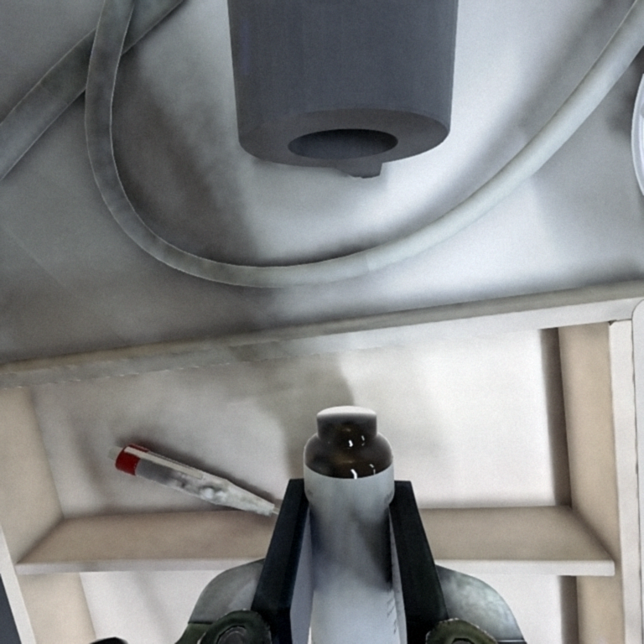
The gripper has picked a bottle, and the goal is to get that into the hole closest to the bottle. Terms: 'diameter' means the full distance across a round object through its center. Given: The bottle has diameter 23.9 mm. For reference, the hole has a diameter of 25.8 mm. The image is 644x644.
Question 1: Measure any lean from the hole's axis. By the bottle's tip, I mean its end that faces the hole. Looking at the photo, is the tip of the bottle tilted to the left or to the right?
To the left.

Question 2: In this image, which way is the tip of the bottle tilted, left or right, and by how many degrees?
Left, 2 degrees

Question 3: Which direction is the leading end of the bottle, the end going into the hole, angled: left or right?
left

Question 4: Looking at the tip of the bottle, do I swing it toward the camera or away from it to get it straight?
Toward

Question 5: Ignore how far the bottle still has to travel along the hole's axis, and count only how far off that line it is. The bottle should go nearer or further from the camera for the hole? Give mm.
Further, 7.4 mm.
